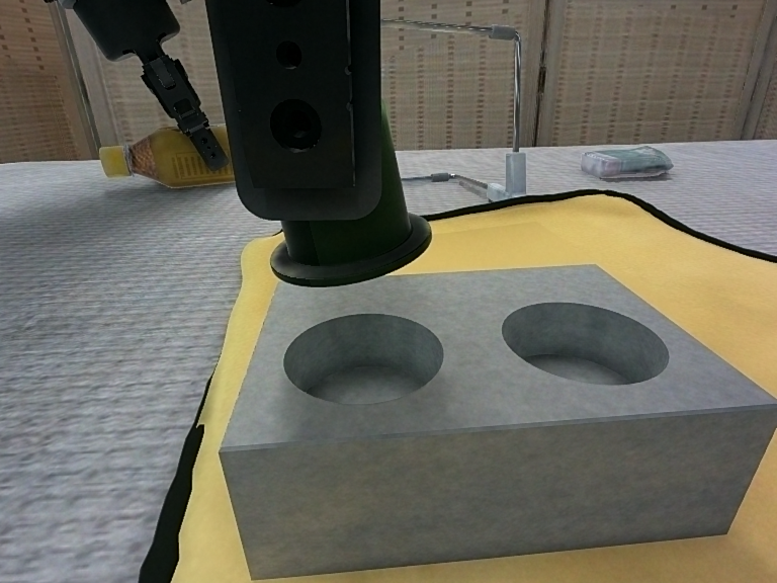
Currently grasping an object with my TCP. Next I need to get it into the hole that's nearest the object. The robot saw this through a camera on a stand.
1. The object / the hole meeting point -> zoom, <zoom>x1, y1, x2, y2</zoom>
<zoom>170, 180, 510, 520</zoom>
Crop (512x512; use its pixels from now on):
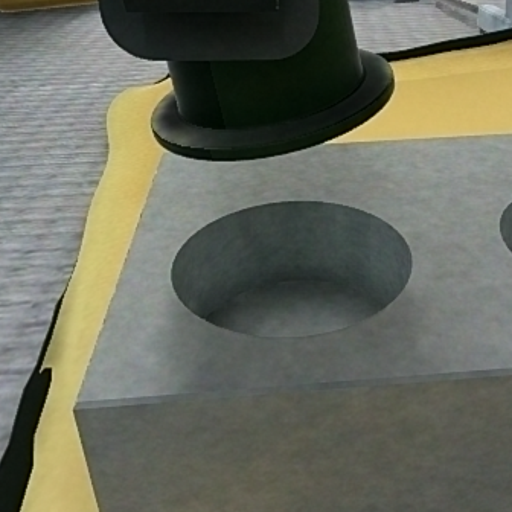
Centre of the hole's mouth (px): (292, 258)
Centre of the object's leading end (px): (274, 102)
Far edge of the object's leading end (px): (271, 62)
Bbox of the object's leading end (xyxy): [154, 56, 395, 163]
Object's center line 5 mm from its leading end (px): (266, 69)
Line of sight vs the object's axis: 68 degrees
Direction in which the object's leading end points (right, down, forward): [0.17, 0.86, 0.48]
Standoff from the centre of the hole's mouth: 24 mm
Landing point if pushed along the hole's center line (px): (283, 248)
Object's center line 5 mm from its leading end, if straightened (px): (272, 67)
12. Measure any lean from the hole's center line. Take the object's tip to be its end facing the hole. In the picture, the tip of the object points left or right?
right
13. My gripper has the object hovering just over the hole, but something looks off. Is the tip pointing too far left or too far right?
Too far right.
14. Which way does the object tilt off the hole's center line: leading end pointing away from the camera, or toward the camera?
Away
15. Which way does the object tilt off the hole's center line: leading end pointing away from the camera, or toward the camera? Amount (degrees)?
Away, 3 degrees
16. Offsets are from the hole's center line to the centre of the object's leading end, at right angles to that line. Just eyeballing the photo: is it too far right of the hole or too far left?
It's too far left.
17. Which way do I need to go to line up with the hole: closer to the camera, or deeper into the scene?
Closer to the camera.
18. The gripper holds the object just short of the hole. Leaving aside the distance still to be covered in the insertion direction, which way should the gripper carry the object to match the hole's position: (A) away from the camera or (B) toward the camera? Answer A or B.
B
